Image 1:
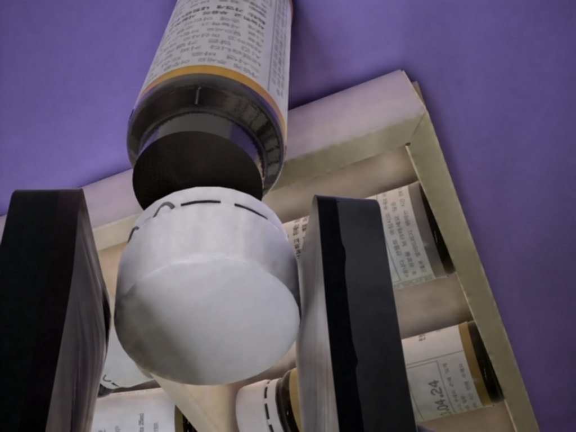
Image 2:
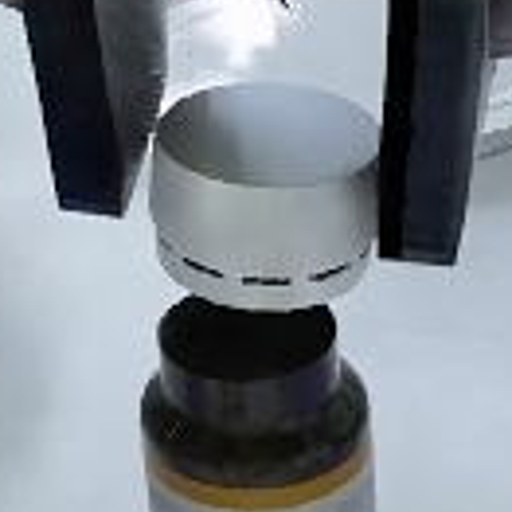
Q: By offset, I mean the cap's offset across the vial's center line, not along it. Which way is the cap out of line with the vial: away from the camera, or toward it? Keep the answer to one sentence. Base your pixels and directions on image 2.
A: It is out of line toward the camera.
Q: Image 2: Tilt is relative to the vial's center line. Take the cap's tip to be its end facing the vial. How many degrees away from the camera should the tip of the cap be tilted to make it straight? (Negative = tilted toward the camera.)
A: -2°
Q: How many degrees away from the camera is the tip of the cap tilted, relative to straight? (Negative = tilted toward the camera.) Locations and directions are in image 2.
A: 2°
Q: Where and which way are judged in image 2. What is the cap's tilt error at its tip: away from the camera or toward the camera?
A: The tip is off by 2° away from the camera.
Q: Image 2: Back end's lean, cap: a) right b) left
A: a
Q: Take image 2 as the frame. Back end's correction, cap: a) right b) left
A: b
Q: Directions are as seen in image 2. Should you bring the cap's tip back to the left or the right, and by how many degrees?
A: The right, 6°
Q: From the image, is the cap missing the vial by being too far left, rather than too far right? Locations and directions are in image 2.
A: No
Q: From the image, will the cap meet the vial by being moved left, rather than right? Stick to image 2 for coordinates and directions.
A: Yes
